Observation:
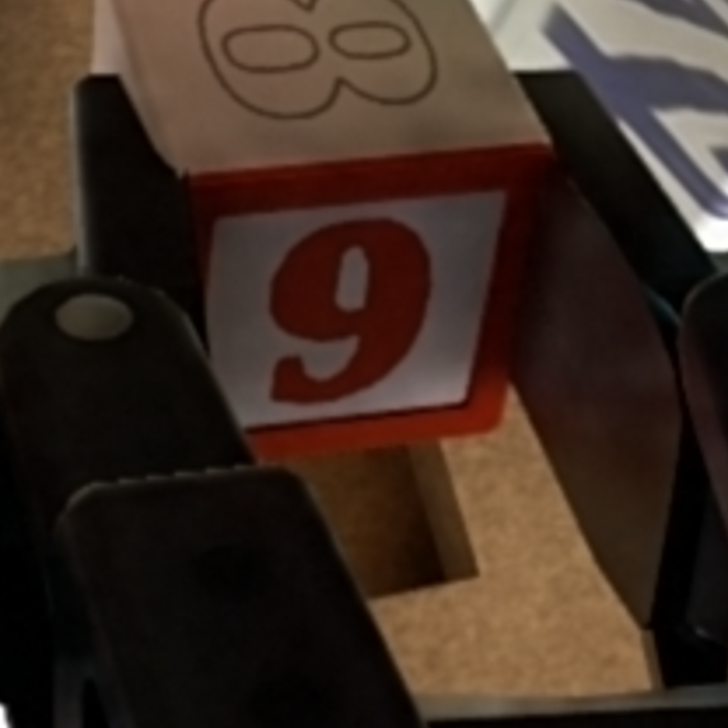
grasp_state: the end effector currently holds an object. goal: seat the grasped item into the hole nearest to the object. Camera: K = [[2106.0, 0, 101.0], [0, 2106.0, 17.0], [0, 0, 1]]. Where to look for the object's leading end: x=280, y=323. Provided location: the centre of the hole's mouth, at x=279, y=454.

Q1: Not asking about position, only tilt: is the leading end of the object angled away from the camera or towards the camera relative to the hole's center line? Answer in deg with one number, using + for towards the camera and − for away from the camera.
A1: 19
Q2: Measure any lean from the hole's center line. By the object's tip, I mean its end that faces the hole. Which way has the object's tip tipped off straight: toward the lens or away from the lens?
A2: Toward the lens, by 19°.
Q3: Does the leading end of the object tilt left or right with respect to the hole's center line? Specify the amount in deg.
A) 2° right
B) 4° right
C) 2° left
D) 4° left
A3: D
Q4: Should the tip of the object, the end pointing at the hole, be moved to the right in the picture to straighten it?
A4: Yes
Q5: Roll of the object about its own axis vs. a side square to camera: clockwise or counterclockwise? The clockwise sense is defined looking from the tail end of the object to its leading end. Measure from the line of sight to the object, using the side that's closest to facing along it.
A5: Counterclockwise
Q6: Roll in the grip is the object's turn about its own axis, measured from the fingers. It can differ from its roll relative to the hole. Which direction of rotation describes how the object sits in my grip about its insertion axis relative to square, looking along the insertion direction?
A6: Counterclockwise
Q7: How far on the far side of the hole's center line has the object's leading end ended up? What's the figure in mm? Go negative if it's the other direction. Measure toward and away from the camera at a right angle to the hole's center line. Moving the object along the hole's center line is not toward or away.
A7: 0.2
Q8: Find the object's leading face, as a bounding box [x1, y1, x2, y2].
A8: [80, 194, 502, 475]
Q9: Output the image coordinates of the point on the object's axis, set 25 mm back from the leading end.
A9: x=310, y=86
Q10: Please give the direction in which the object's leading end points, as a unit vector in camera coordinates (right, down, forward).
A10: [-0.04, 0.81, 0.58]
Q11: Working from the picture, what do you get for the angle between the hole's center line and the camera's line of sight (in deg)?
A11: 24°
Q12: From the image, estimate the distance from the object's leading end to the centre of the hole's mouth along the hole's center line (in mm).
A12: 25.8 mm
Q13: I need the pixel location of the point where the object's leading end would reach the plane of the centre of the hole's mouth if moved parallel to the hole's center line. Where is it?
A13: x=277, y=453
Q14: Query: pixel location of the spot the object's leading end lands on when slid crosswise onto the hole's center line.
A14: x=283, y=325
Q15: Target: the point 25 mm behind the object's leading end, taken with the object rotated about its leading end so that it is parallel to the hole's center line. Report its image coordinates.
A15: x=284, y=165
